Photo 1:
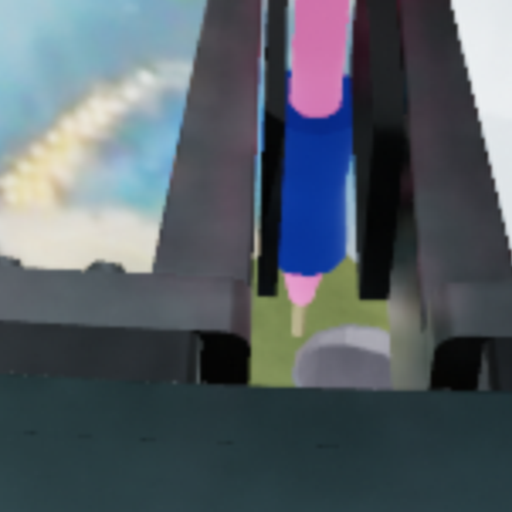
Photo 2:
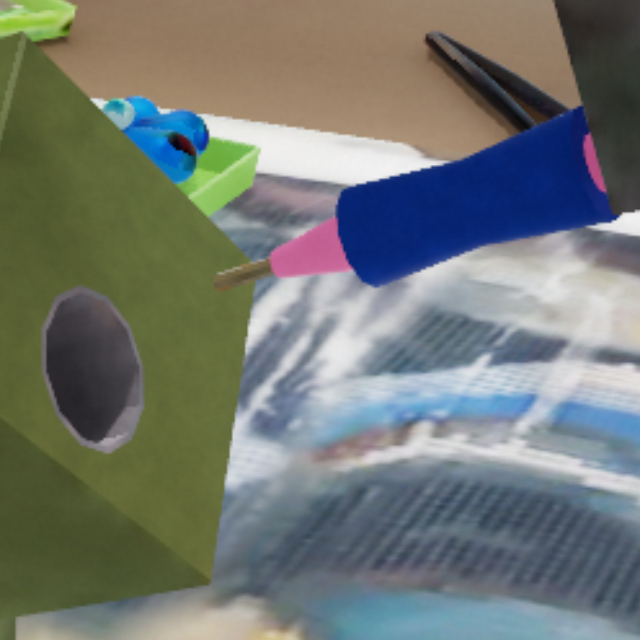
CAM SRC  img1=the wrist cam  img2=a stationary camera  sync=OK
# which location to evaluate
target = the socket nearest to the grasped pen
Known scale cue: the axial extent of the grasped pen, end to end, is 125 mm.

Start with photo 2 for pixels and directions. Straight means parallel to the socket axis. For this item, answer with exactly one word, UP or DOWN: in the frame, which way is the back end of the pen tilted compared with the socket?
UP
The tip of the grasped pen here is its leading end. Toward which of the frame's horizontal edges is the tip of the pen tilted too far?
Toward the bottom edge
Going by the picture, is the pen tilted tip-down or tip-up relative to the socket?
tip-down
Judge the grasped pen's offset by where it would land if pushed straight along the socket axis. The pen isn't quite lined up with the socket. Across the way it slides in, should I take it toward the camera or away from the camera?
toward
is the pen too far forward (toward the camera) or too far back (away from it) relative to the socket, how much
too far back, 7.5 mm
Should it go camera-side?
Yes.
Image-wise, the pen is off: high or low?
High
